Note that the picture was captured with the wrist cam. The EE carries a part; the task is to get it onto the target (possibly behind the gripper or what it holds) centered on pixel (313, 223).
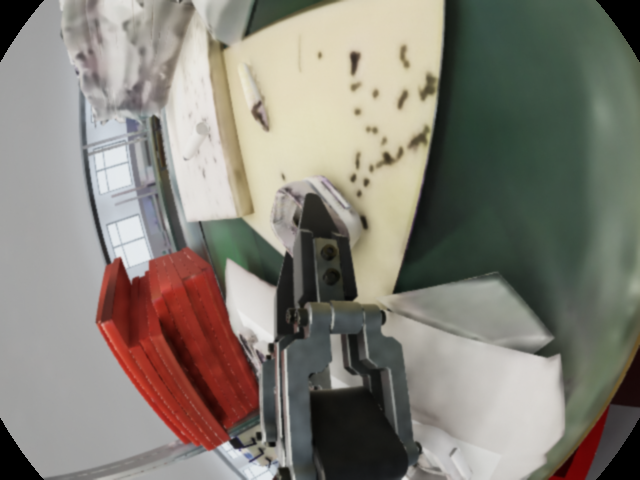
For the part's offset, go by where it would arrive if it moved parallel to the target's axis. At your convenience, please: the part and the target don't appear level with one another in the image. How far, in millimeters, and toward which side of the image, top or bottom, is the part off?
Toward the bottom, 1.7 mm
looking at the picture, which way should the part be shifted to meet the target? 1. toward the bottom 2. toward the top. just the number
2
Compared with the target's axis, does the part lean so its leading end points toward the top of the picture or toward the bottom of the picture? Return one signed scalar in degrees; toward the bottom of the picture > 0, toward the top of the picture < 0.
-7
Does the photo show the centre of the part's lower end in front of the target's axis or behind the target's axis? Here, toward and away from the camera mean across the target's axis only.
in front
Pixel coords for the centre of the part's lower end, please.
[312, 226]
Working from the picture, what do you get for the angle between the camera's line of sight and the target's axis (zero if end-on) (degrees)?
55
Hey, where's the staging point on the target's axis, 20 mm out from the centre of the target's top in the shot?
[285, 232]
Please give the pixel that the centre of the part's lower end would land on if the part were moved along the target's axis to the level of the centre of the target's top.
[319, 224]
